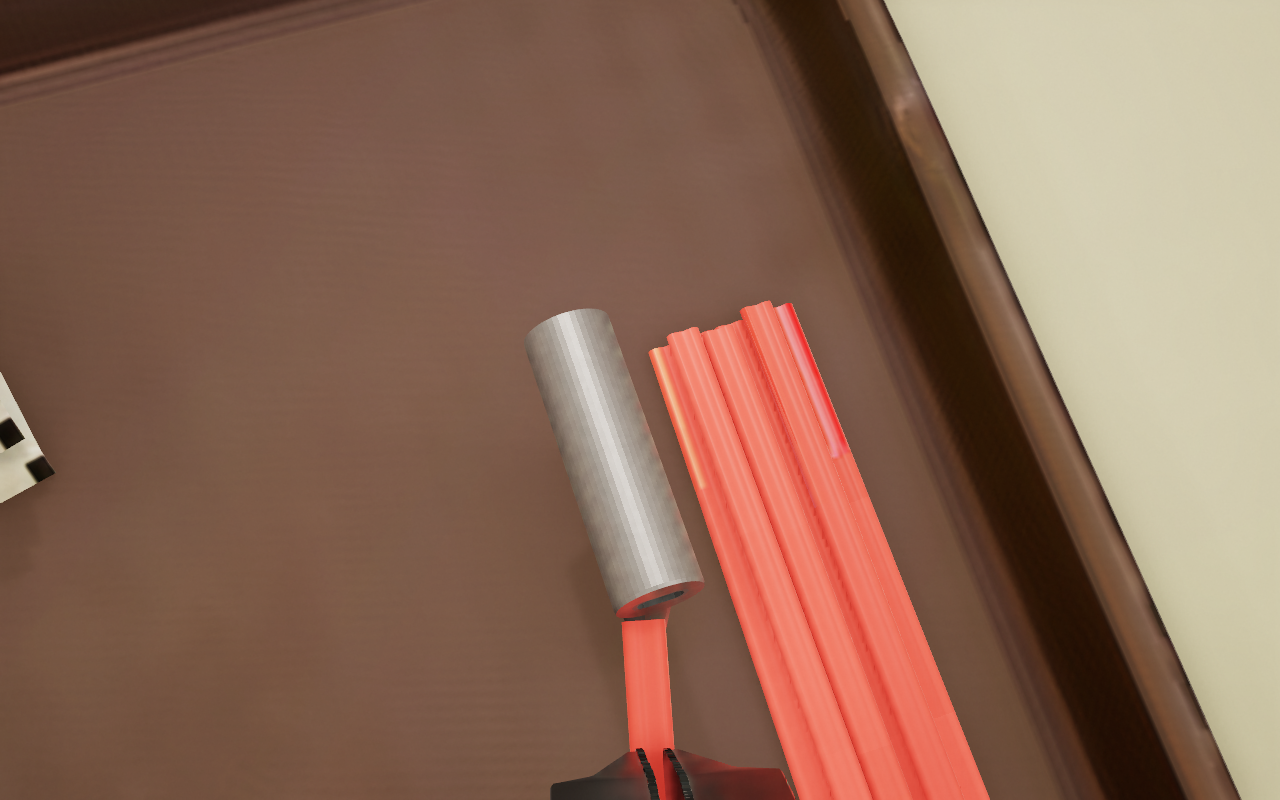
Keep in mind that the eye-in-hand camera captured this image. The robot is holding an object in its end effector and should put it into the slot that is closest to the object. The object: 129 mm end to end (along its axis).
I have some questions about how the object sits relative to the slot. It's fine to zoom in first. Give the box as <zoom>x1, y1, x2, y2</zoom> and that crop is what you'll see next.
<zoom>520, 500, 820, 800</zoom>
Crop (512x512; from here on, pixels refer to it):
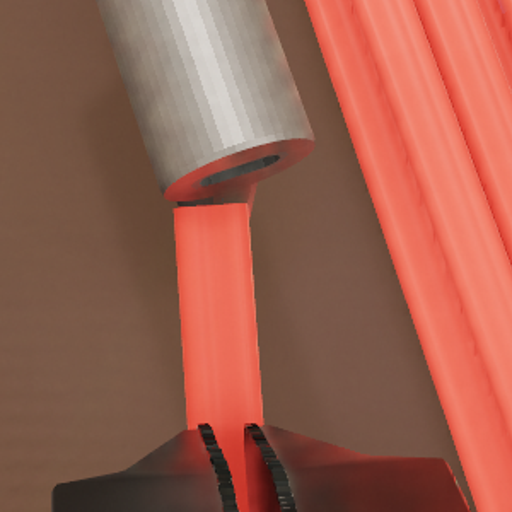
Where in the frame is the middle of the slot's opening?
[239, 170]
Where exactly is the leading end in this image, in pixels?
[210, 206]
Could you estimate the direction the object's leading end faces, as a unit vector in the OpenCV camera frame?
[-0.07, -0.97, 0.22]
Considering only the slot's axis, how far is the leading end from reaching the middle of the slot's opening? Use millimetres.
1.6 mm
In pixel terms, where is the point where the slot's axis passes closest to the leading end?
[245, 187]
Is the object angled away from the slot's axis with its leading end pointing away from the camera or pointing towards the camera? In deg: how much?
Towards, 7°
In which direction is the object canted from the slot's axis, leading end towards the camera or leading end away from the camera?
Towards
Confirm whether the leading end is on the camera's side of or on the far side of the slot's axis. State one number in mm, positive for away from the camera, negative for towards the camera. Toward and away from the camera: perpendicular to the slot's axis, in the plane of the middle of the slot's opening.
+2.6
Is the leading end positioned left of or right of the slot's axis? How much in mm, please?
Left, 3.5 mm
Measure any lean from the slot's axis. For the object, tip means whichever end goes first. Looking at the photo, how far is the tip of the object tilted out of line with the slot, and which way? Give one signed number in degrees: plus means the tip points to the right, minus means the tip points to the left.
15°
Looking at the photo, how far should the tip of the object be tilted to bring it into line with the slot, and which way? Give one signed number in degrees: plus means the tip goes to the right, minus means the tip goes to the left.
-15°
